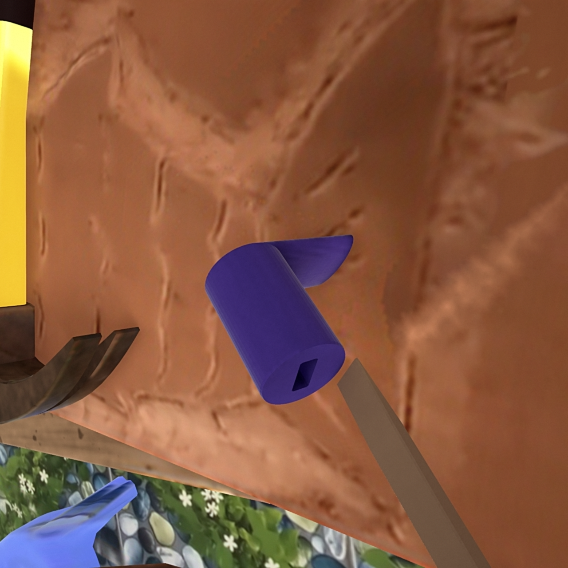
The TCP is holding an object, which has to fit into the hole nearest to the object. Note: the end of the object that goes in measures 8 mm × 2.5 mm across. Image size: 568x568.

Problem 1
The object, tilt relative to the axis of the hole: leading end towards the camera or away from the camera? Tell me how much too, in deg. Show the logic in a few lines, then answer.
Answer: Leading end at (347, 371)
30 mm back along its center line: (433, 516)
If it were straight, that would be at (440, 515)
The difference has a component of 2.7 px towards the camera
At about 1.18 px/mm, that's 2.7 / 1.18 = 2.3 mm
Its rear end leans asin(2.3 / 30) = 4° that way, so its leading end points away from the camera
Answer: 4° away
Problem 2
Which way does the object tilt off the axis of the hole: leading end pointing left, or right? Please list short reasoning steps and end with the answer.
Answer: Leading end at (347, 371)
30 mm back along its center line: (433, 516)
If it were straight, that would be at (440, 515)
The difference has a component of 7.4 px left
At about 6.24 px/mm, that's 7.4 / 6.24 = 1.2 mm
Its rear end leans asin(1.2 / 30) = 2° that way, so its leading end points right
Answer: Right
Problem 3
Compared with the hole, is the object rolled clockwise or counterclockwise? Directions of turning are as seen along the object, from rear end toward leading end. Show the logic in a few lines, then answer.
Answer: Across its leading end, its midline runs from (337, 385) to (357, 357)
Matched to the hole, that would run from (342, 384) to (352, 358)
So it's rolled about 17° clockwise
Answer: Clockwise
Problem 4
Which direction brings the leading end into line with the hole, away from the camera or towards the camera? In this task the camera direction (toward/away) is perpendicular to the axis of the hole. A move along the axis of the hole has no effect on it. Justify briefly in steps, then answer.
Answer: Leading end at (347, 371), hole at (304, 375)
Gap along the axis ≈ 2.6 mm
Pushed straight in, it lands at (340, 361)
Its miss has a component of 6.9 px away from the camera
Scale that way ≈ 2.32 px/mm
Offset = 6.9 / 2.32 = 3.0 mm
Answer: Towards
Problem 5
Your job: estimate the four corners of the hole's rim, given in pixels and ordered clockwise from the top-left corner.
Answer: (300, 363), (318, 357), (308, 386), (291, 392)
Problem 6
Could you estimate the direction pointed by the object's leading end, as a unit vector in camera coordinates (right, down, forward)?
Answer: [-0.39, -0.67, 0.63]
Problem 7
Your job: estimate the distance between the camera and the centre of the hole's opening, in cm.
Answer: 11.5 cm
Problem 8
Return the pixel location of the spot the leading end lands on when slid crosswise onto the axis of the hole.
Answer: (311, 386)
